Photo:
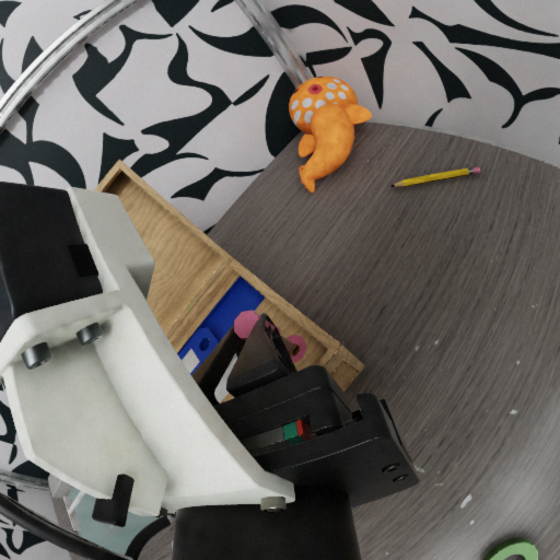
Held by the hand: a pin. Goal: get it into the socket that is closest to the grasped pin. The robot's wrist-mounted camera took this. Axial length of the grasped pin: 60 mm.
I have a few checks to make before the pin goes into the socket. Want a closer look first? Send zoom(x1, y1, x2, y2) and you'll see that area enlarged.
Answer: zoom(230, 320, 340, 430)
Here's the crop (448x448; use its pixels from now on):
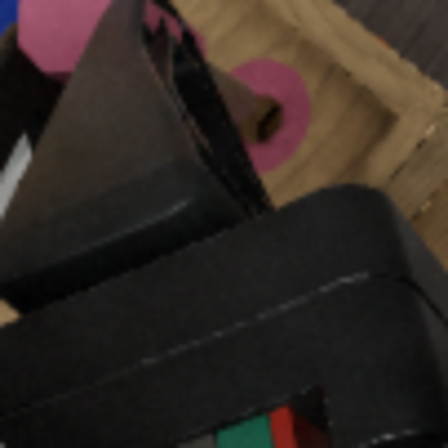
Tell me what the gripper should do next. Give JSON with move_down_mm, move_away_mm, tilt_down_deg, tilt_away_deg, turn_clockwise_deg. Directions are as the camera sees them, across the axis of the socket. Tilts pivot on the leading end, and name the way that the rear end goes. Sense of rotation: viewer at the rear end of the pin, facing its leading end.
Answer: {"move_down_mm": 0.2, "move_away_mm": 2.8, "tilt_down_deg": -1, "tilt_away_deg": 6, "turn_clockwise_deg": 0}
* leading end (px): (241, 106)
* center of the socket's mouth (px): (255, 116)
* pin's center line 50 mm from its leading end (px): (103, 34)
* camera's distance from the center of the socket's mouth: 20.7 cm
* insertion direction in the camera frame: [0.48, 0.46, 0.75]
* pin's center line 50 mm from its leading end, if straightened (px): (80, 10)
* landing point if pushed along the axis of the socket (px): (268, 121)
